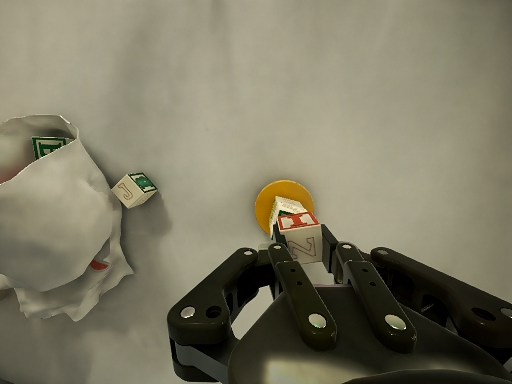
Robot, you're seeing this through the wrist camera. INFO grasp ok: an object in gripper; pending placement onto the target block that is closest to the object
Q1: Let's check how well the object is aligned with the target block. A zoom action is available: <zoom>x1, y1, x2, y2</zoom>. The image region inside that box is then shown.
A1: <zoom>260, 190, 360, 290</zoom>
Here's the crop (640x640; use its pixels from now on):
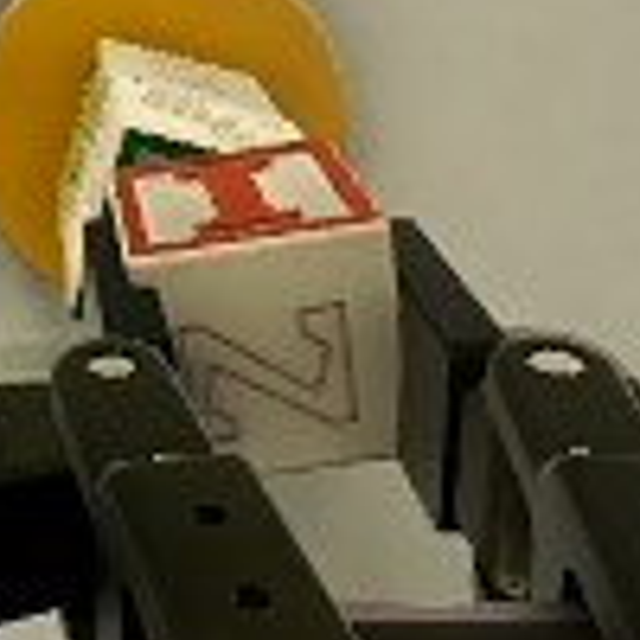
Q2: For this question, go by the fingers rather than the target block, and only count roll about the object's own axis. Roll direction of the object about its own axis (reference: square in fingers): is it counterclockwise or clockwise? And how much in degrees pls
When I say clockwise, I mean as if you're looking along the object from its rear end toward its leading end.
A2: counterclockwise, 9°
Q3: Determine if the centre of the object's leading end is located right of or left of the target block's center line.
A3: right
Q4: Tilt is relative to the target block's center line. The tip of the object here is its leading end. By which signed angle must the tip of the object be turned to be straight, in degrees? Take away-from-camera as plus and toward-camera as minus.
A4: +3°
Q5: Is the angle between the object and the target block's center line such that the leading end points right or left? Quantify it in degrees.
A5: left, 1°
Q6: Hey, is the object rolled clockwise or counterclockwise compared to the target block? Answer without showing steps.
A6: counterclockwise
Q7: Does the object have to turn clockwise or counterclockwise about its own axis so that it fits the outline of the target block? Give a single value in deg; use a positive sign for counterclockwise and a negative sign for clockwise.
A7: -24
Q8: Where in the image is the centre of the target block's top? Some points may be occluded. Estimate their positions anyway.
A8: [198, 250]
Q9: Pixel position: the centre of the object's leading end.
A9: [229, 253]
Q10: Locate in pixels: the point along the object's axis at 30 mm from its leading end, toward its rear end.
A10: [273, 360]
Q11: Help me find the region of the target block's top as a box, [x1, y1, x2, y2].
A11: [65, 121, 336, 375]
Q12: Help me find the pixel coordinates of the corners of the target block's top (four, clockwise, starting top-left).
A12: [122, 121], [336, 177], [272, 375], [65, 320]
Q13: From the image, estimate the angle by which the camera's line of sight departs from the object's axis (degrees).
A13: 26°
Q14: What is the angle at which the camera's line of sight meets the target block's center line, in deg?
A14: 22°
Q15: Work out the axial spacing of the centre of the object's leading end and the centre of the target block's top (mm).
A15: 1.3 mm
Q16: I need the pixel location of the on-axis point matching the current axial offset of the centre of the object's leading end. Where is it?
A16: [199, 253]
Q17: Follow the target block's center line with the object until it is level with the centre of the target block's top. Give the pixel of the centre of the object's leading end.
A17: [228, 250]
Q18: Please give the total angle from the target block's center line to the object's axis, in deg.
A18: 4°
